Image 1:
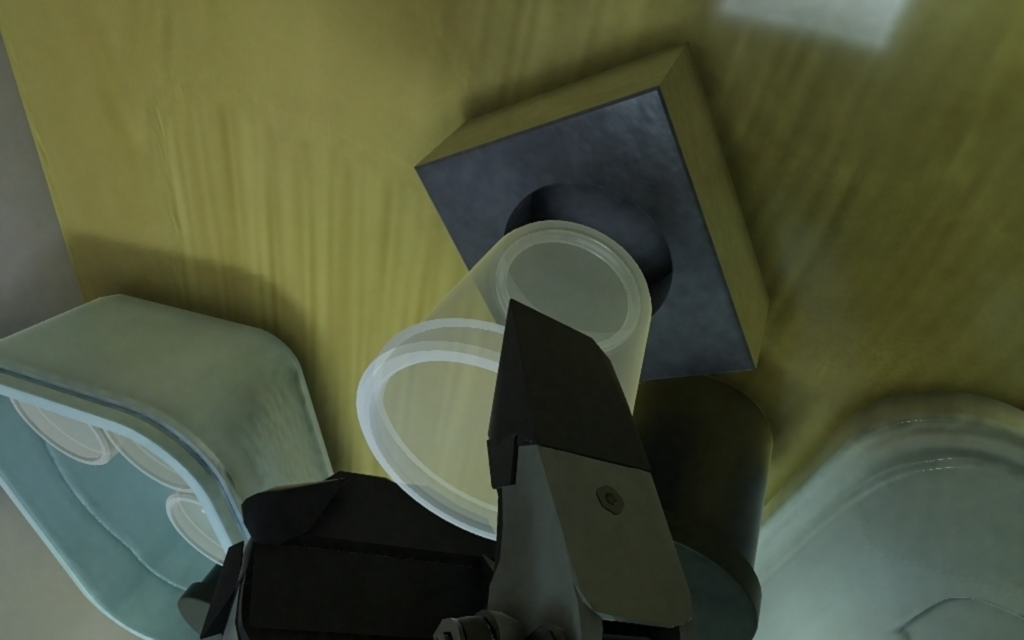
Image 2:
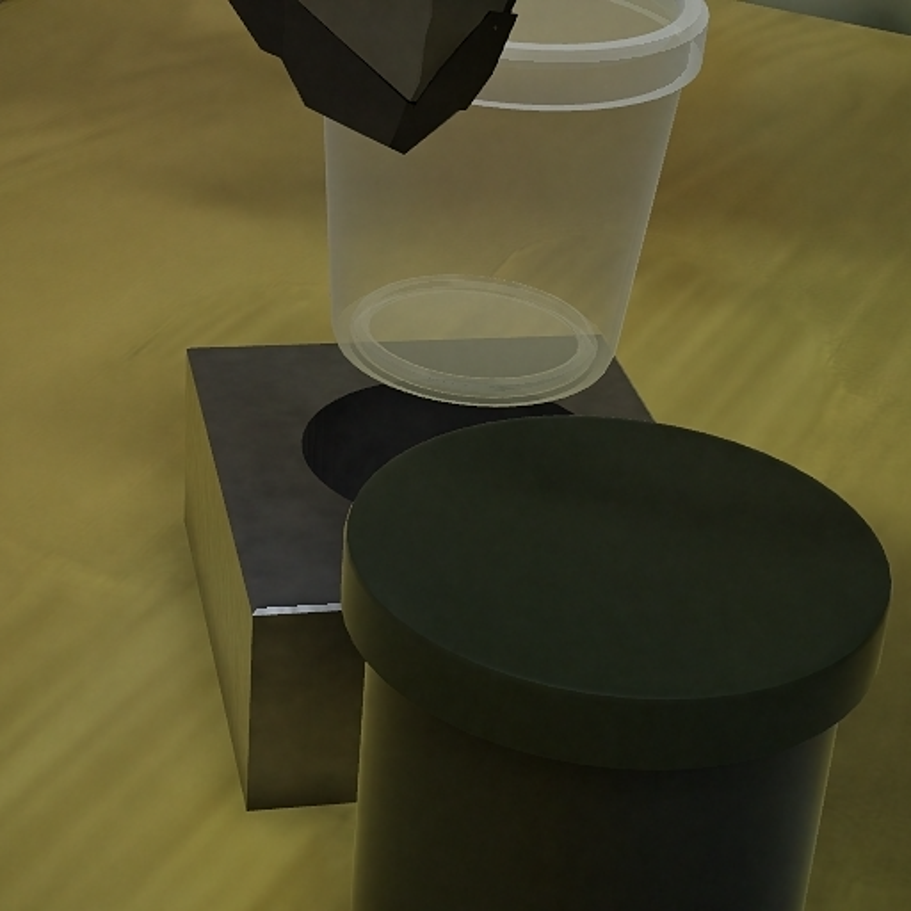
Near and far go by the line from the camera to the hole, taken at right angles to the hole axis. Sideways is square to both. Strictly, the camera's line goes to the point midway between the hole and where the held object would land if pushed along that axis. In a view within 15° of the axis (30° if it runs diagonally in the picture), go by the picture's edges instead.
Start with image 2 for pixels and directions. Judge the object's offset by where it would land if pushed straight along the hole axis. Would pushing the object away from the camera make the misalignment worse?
Yes

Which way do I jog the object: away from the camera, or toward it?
toward

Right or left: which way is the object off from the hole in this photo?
It's off to the right.

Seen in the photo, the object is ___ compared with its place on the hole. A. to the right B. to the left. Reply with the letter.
A
